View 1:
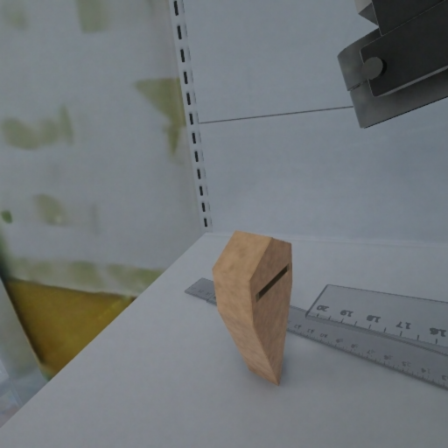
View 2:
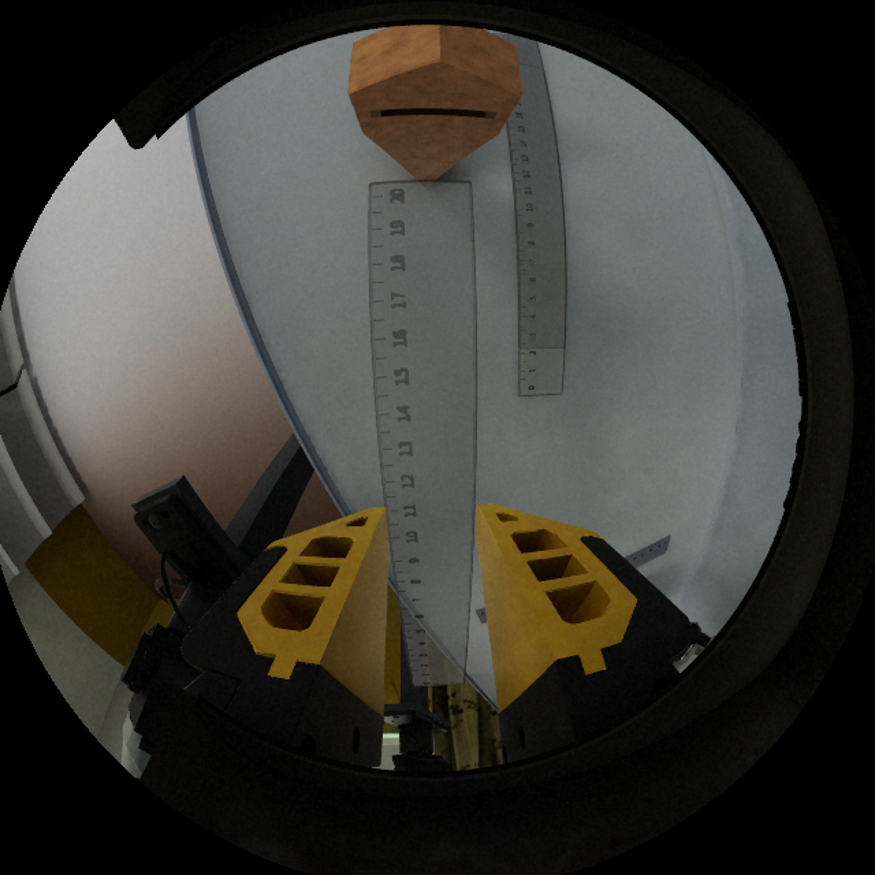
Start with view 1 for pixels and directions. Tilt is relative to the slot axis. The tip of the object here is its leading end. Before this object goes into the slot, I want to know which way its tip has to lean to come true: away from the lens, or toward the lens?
Toward the lens
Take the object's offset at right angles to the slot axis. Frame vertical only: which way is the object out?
Toward the bottom
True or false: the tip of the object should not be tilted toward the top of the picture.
False
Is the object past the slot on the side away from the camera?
No
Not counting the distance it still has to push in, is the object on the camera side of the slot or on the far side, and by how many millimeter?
On the camera side, 2.8 mm.
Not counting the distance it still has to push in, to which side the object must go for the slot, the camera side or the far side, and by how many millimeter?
To the far side, 2.8 mm.
